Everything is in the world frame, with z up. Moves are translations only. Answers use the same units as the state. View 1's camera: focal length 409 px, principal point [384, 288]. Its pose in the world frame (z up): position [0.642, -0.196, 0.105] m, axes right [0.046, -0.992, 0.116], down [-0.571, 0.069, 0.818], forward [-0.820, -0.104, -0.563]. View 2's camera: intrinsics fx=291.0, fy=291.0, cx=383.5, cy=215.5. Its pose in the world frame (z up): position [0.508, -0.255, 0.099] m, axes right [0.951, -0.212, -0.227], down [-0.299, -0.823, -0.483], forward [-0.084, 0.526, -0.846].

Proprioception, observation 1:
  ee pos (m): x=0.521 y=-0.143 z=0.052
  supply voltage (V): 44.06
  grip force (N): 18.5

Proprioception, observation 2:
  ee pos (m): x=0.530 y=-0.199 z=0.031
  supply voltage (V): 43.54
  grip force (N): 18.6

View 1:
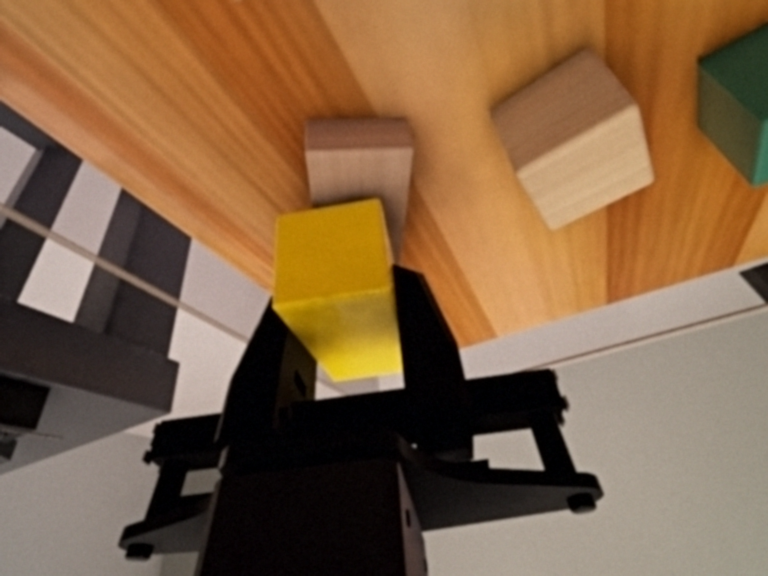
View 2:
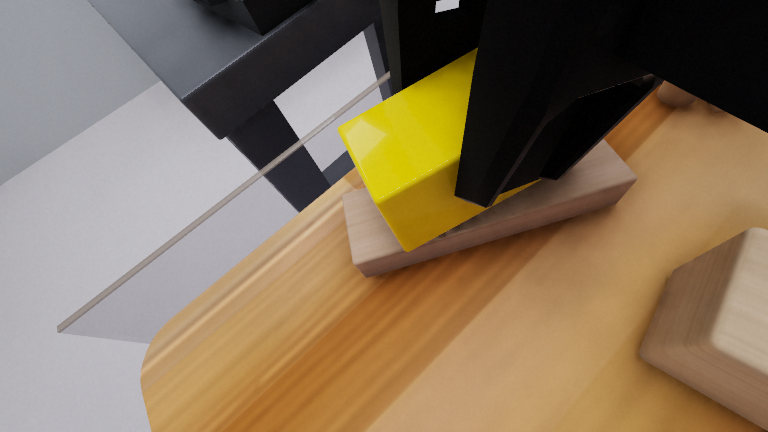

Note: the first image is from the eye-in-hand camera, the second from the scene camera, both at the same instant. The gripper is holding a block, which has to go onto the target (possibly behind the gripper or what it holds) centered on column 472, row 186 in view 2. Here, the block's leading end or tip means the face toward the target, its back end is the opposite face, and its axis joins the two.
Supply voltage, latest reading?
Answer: 43.54 V
